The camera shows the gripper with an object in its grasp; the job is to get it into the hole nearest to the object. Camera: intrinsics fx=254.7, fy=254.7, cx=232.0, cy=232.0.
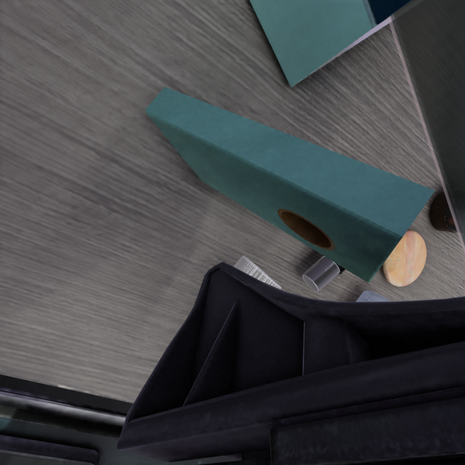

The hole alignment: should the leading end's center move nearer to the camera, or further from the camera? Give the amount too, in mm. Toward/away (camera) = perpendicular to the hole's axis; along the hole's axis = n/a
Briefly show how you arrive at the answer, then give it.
Leading end at [262, 270], hole at [304, 229]
Gap along the axis ≈ 28.4 mm
Pushed straight in, it lands at [294, 227]
Its miss has a component of 4.5 px further from the camera
Scale that way ≈ 0.5 px/mm
Offset = 4.5 / 0.5 = 9.0 mm
Final answer: 9.0 mm nearer
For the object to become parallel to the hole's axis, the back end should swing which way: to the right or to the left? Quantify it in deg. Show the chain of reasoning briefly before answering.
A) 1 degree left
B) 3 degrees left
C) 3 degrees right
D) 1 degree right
Leading end at [262, 270]
10 mm back along its center line: [250, 285]
If it were straight, that would be at [250, 286]
The difference has a component of 0.9 px to the left
At about 1.96 px/mm, that's 0.9 / 1.96 = 0.5 mm
Its back end leans asin(0.5 / 10) = 3° that way, so its leading end points to the right
Final answer: C
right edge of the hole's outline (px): [330, 247]
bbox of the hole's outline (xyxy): [280, 211, 331, 247]
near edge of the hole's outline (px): [310, 223]
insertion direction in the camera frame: [0.61, -0.79, 0.09]
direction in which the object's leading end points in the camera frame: [0.64, -0.77, 0.02]
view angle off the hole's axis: 75 degrees
